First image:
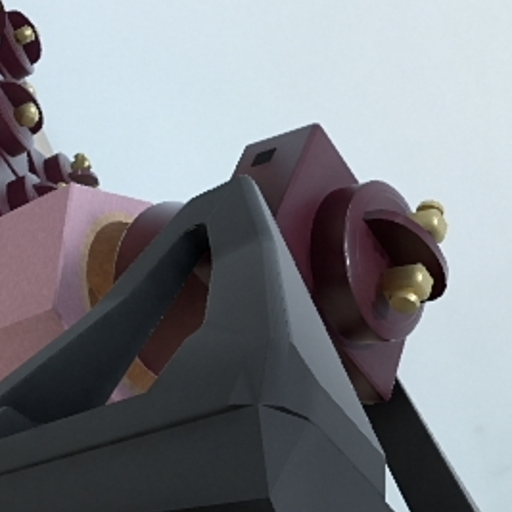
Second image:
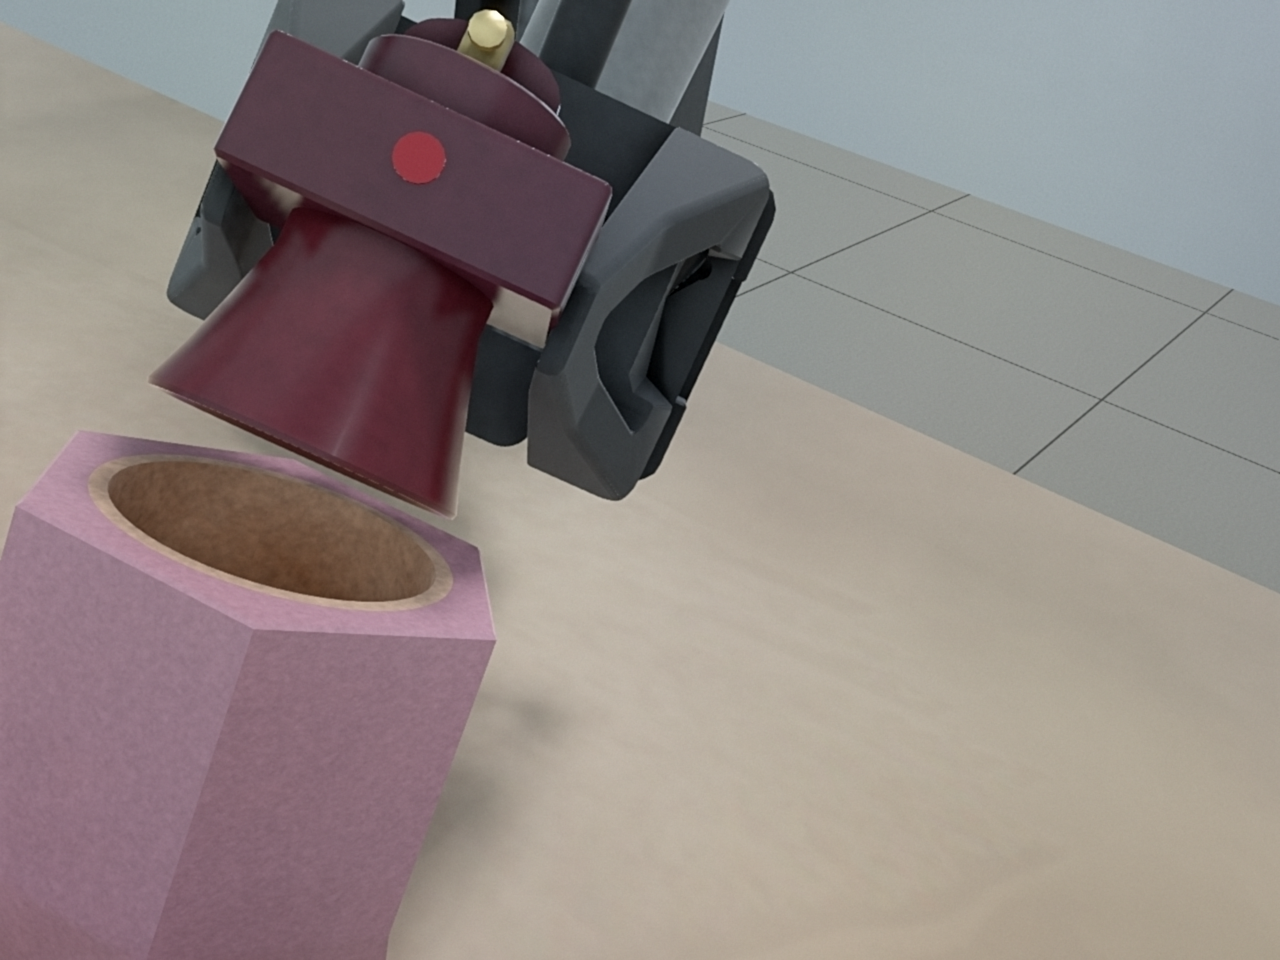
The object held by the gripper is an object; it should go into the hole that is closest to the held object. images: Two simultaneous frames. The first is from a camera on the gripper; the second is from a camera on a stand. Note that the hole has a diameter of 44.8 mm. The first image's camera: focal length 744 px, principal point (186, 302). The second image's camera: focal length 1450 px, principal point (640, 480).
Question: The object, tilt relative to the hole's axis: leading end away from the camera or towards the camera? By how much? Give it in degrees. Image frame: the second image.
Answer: towards, 17°
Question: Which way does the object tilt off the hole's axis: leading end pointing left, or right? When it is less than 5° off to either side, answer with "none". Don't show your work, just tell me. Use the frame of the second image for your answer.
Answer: left
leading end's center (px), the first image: (182, 293)
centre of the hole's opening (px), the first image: (145, 307)
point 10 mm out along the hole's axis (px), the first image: (179, 295)
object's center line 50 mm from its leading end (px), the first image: (369, 263)
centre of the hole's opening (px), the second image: (277, 527)
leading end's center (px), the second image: (303, 453)
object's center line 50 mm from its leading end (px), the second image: (458, 123)
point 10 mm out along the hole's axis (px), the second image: (299, 459)
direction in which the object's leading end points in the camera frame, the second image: [-0.40, 0.91, -0.10]
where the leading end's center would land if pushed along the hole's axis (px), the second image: (279, 528)
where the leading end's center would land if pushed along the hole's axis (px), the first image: (145, 306)
